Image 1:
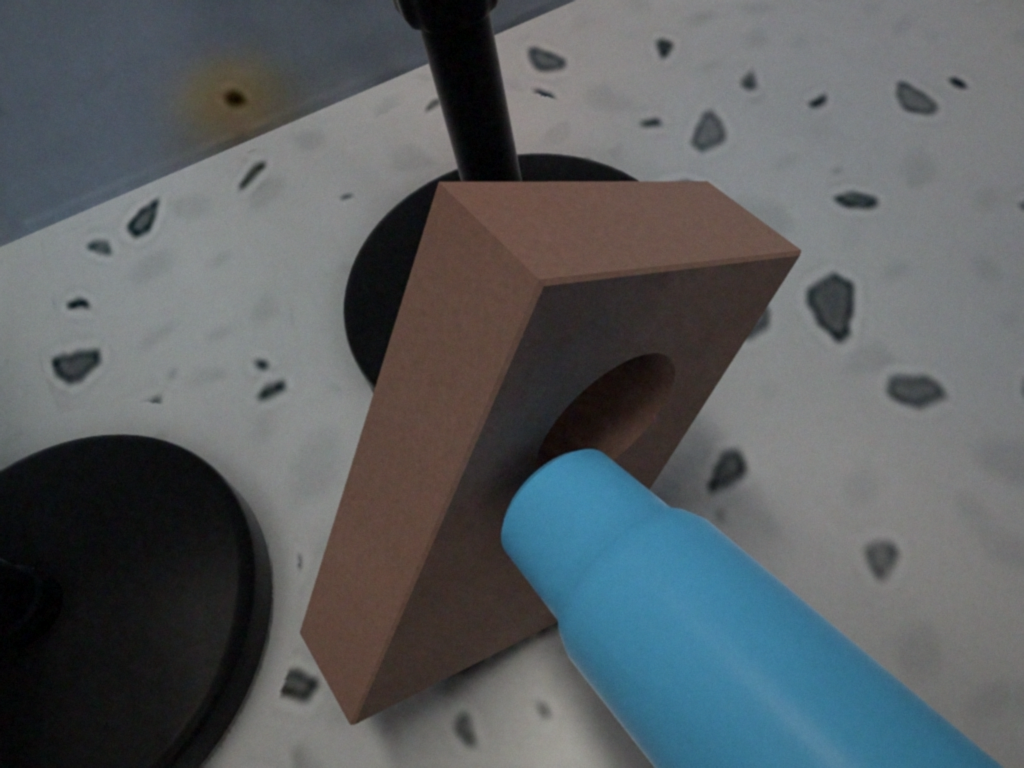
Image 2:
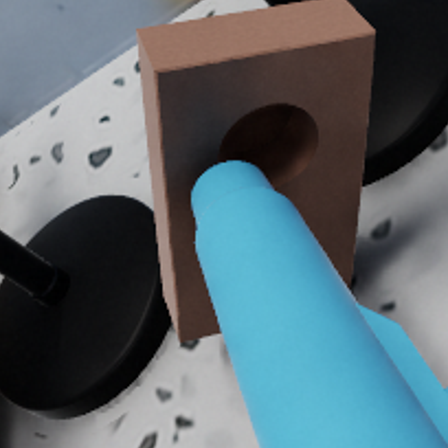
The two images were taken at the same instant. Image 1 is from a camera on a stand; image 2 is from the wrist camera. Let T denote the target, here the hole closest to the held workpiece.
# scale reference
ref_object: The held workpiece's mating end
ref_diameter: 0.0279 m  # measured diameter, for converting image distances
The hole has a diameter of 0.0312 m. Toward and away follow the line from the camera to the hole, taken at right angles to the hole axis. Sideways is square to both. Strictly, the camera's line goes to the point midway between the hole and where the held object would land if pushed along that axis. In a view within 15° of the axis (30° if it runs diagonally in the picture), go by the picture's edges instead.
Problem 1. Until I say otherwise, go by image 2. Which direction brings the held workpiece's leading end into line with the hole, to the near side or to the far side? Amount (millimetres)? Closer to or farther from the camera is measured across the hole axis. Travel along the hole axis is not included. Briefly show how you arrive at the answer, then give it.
Image 2: leading end at (228, 192), hole at (269, 148)
Image 1: leading end at (552, 499), hole at (607, 422)
Let g be the gap along the axis, d the offset away from image 2's camera, and s the offset to the right in image 2
s ≈ -16.4 mm
In image 2 it looks 5.2 mm out along the axis: 0.67 g + 0.74 d + 0.04 s = 5.2
In image 1 it looks 3.0 mm out along the axis: 0.92 g + 0.34 d + 0.2 s = 3.0
Solving: g = 5.9 mm, d = 2.6 mm
=> 2.6 mm to the near side

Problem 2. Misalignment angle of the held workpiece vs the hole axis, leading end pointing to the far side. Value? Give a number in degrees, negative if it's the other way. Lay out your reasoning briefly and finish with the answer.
If it were straight, the held workpiece would be seen about 43° from end-on
It's seen about 35° from end-on
Its tail end leans 43 - 35 = 8° to the near side, so its leading end points to the far side
=> 8

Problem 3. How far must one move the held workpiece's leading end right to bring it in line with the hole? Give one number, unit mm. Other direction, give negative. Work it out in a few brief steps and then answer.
Leading end at (228, 192), hole at (269, 148)
Gap along the axis ≈ 6.0 mm
Pushed straight in, it lands at (222, 180)
Its miss has a component of 55.8 px left
Scale that way ≈ 3.41 px/mm
Offset = 55.8 / 3.41 = 16.4 mm
=> 16.4
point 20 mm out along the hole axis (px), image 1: (685, 505)
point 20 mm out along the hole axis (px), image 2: (293, 190)
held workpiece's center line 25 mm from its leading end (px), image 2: (251, 241)
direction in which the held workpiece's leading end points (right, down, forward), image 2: [-0.24, -0.35, 0.90]
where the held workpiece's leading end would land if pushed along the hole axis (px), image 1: (530, 474)

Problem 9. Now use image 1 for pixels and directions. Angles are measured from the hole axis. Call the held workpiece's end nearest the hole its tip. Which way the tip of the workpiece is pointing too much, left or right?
It points too much to the left.

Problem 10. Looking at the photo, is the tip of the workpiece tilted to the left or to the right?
To the left.
